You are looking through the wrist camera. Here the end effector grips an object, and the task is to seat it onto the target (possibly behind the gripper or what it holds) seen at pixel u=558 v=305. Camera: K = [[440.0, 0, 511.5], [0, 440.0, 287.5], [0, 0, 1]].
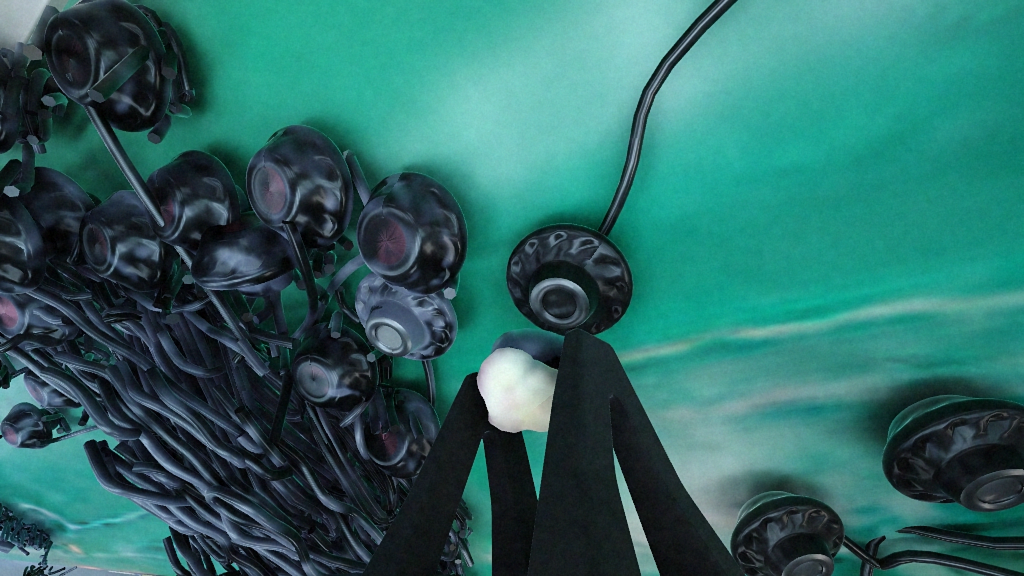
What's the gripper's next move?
Tilt the object's back end 7.2° left and 11.5° towards the camera, pivoting on its leading end. Shift the object 2 mm towards the camera. Then slide it straight on.
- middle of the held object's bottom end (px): (539, 360)
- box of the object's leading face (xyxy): [492, 328, 588, 388]
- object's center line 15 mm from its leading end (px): (527, 412)
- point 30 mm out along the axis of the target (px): (532, 372)
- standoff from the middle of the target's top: 23 mm
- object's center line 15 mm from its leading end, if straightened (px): (522, 402)
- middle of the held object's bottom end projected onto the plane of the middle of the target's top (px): (558, 311)
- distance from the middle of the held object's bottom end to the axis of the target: 2 mm
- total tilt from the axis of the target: 13.6°
